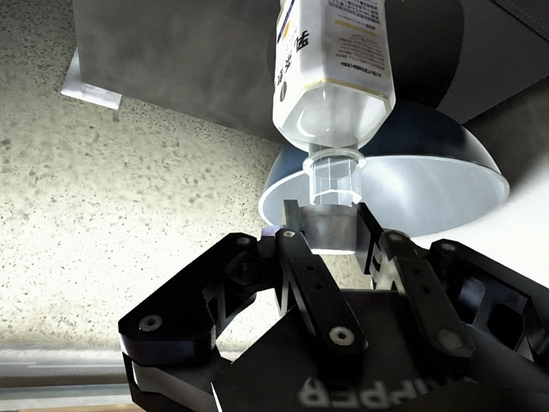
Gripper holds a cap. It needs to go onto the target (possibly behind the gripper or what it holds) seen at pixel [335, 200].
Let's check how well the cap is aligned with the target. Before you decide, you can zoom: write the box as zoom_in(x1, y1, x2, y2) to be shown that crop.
zoom_in(250, 160, 370, 280)
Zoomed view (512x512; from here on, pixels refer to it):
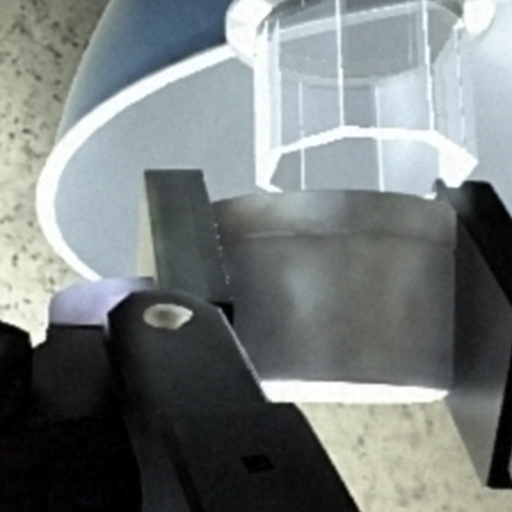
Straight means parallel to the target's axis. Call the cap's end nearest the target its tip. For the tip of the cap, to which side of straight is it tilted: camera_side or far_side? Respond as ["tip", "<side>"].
["tip", "camera_side"]
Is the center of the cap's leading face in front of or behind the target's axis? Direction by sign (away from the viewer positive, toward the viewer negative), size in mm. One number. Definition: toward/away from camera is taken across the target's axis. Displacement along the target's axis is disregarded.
2.7
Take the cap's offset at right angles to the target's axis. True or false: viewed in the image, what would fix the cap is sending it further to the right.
True
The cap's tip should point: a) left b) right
a
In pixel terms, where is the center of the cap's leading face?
(323, 214)
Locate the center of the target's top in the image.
(363, 174)
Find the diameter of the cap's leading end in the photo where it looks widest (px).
264
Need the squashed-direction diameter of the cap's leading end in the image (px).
49
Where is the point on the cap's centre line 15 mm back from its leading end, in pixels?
(323, 337)
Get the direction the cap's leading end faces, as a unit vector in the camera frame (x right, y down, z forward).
[0.03, -0.98, 0.20]
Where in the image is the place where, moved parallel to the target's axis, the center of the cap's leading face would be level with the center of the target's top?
(322, 184)
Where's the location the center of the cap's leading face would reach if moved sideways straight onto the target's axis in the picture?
(364, 205)
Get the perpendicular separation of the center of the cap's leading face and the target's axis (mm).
5.7
